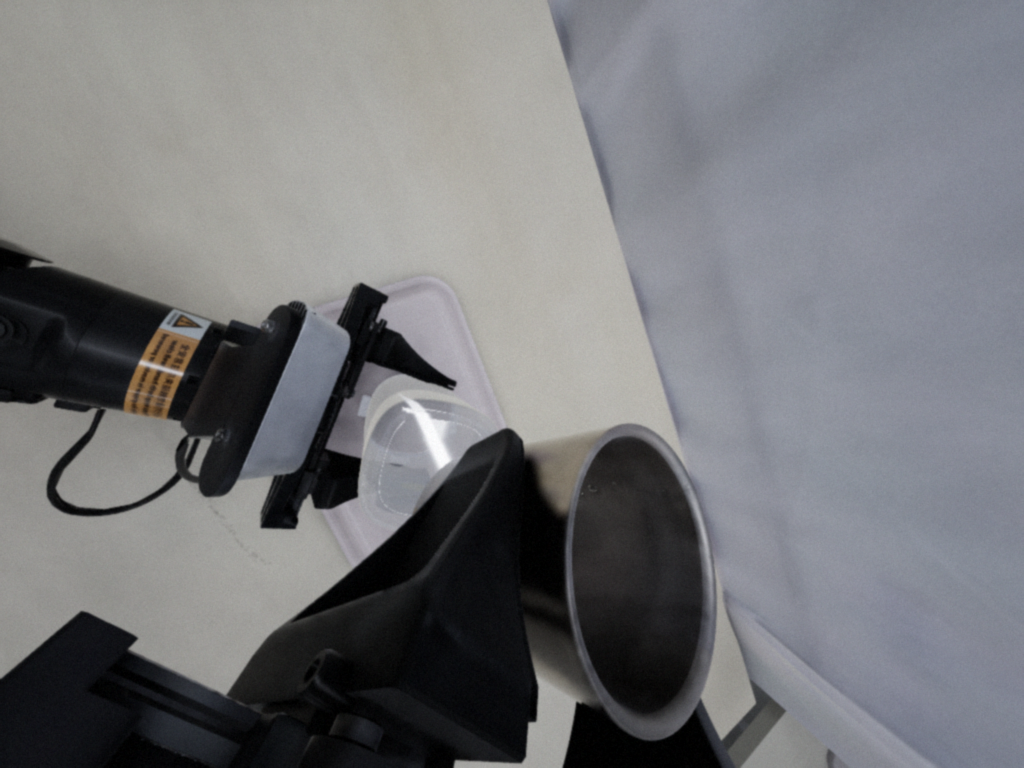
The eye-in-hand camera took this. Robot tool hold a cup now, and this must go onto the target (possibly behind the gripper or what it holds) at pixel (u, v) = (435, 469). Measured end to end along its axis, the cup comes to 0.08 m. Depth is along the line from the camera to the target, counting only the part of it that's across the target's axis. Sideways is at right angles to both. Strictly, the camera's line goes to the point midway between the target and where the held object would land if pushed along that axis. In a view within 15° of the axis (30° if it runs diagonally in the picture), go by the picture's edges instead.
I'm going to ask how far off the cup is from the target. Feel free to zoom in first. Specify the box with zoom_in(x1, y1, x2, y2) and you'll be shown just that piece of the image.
zoom_in(230, 268, 730, 768)
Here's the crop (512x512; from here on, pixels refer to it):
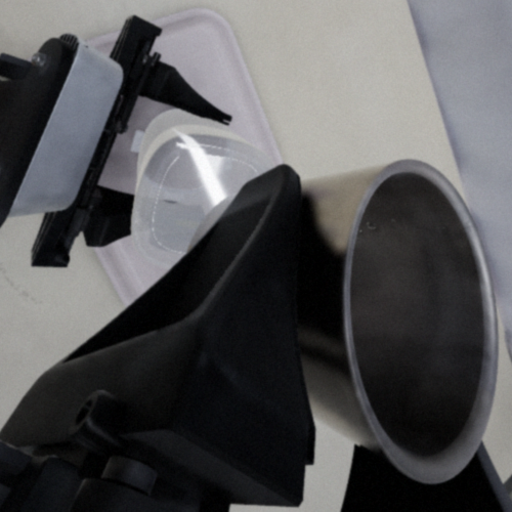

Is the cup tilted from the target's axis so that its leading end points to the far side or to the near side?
far side

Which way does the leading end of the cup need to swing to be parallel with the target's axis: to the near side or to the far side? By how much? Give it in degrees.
9° to the near side

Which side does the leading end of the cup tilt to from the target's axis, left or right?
left

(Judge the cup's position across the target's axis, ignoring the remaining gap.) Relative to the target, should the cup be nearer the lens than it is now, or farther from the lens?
Nearer

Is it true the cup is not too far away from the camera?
No

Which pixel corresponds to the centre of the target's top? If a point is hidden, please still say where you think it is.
(210, 206)

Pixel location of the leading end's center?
(259, 270)

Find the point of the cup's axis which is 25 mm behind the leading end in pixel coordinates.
(297, 275)

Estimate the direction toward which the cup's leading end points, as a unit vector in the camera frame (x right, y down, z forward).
[-0.63, 0.26, 0.73]

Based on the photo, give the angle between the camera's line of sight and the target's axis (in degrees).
20

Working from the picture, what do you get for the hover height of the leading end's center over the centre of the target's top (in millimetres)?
20

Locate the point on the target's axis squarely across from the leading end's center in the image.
(216, 221)

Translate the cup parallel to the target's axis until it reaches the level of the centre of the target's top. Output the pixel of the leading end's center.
(248, 250)

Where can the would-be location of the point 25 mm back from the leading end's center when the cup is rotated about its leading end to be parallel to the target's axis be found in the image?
(278, 304)
